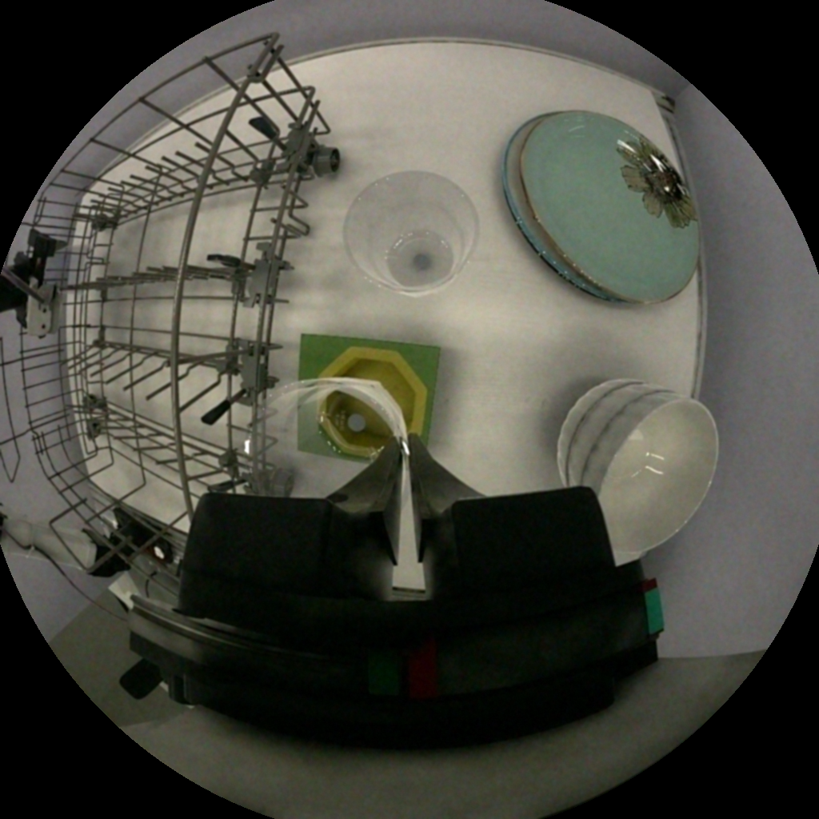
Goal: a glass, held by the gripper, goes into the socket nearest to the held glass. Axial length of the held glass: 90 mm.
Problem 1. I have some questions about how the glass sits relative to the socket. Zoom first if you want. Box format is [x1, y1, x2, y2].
[260, 350, 470, 560]
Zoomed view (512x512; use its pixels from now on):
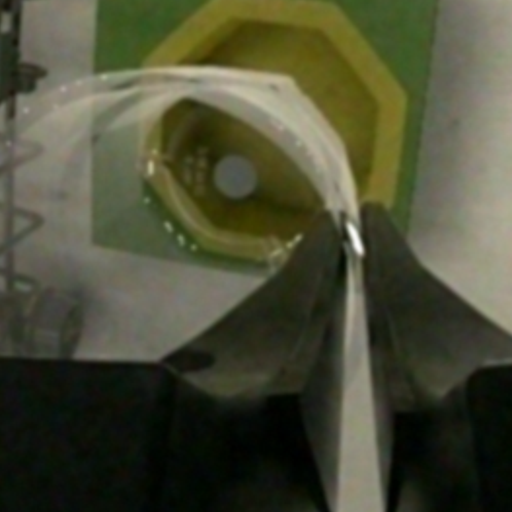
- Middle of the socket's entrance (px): (264, 133)
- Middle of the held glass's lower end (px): (239, 171)
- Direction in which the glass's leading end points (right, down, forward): [0.03, -0.22, 0.97]
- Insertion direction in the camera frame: [0.12, -0.24, 0.96]
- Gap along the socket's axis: 9.1 mm
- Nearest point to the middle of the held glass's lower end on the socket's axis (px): (256, 139)
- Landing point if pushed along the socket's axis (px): (247, 163)

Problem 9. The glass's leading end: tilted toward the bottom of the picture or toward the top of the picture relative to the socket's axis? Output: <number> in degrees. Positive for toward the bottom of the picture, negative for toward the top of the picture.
1

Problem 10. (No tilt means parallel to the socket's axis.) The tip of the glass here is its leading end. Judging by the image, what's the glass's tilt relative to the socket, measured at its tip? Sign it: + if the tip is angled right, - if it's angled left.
-5°

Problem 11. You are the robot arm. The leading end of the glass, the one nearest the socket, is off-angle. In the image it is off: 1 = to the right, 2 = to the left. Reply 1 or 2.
2

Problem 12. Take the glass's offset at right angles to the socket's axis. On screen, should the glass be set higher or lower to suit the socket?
higher

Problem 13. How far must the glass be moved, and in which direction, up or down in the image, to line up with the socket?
9.9 mm up

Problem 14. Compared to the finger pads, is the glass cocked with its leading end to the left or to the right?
Right
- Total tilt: 5°
